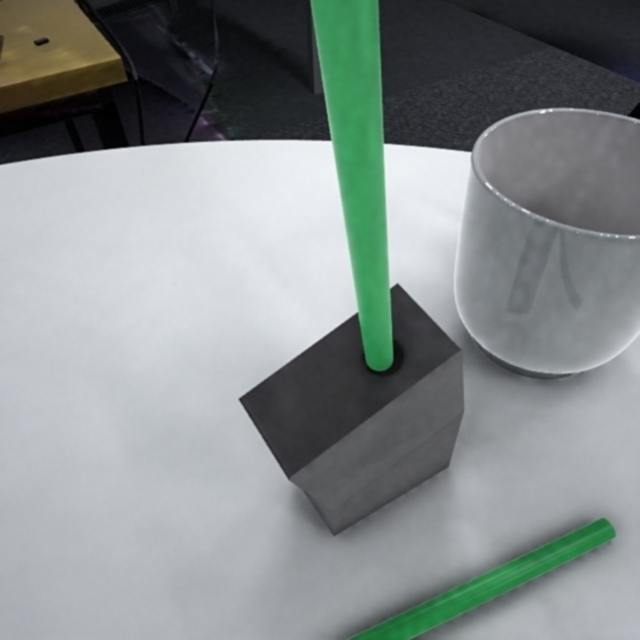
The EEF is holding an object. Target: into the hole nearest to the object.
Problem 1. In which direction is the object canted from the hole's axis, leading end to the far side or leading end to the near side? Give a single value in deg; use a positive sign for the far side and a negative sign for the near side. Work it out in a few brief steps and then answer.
Leading end at x=379, y=358
50 mm back along its center line: x=370, y=260
If it were straight, that would be at x=343, y=261
The difference has a component of 7.2 px to the near side
At about 4.09 px/mm, that's 7.2 / 4.09 = 1.8 mm
Its rear end leans asin(1.8 / 50) = 2° that way, so its leading end points to the far side
Final answer: 2

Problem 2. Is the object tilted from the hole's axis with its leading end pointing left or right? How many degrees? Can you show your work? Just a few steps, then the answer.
Leading end at x=379, y=358
50 mm back along its center line: x=370, y=260
If it were straight, that would be at x=343, y=261
The difference has a component of 25.7 px right
At about 4.98 px/mm, that's 25.7 / 4.98 = 5.2 mm
Its rear end leans asin(5.2 / 50) = 6° that way, so its leading end points left
Final answer: Left, 6 degrees

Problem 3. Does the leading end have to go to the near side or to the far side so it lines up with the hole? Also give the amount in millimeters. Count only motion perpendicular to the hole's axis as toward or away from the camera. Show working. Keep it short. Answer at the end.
Leading end at x=379, y=358, hole at x=383, y=356
Gap along the axis ≈ 3.0 mm
Pushed straight in, it lands at x=380, y=362
Its miss has a component of 4.3 px to the near side
Scale that way ≈ 3.2 px/mm
Offset = 4.3 / 3.2 = 1.3 mm
Final answer: Far side, 1.3 mm

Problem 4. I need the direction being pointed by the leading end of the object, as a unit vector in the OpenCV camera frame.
[0.13, 0.45, 0.88]

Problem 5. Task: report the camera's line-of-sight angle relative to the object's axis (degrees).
23 degrees

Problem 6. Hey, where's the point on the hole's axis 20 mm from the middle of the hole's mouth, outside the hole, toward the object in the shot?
x=372, y=326
